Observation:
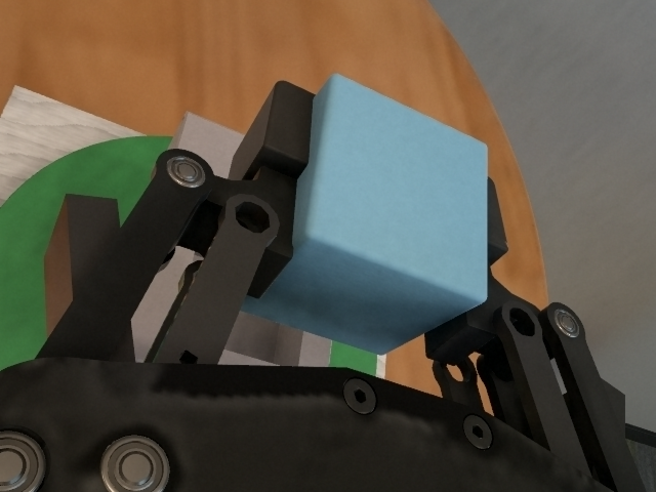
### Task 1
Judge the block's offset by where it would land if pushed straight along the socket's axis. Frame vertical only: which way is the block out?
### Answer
Toward the bottom
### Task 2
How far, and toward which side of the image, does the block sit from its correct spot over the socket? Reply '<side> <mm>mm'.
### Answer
left 2.3mm
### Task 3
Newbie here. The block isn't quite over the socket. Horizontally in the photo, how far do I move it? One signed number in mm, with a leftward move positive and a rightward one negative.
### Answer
-2.3 mm
